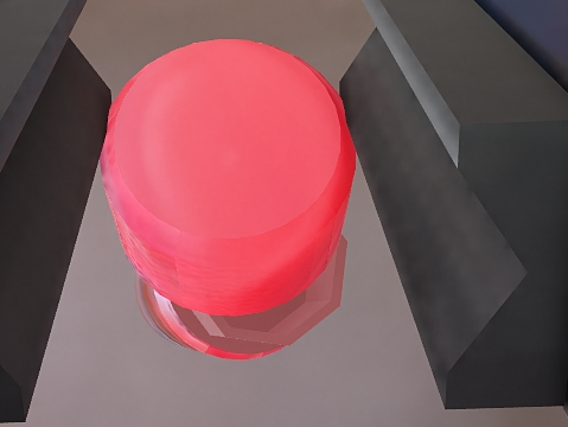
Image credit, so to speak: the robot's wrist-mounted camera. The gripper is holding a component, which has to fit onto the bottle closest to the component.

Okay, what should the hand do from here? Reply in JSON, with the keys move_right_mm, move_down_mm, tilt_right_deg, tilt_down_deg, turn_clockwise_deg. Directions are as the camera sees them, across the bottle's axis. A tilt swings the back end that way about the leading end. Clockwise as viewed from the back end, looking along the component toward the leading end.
{"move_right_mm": 7.4, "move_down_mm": 6.1, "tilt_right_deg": 8, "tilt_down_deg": 18, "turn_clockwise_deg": 0}
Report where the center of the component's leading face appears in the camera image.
x=229, y=207
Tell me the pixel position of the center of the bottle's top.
x=267, y=262
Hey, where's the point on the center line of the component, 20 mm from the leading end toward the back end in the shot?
x=226, y=131
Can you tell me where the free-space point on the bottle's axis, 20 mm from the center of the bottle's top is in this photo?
x=296, y=253
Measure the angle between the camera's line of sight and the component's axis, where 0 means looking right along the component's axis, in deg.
25 degrees
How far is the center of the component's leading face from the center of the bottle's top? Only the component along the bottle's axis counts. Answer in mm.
Hard to tell when looking along the axis: about 5 to 20 mm. A side view would settle it.
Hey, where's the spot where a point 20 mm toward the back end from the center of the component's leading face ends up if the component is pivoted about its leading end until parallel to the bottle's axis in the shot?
x=255, y=187
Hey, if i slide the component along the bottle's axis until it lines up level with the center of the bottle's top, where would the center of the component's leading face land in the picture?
x=214, y=218
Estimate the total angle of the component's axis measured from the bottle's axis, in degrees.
20 degrees
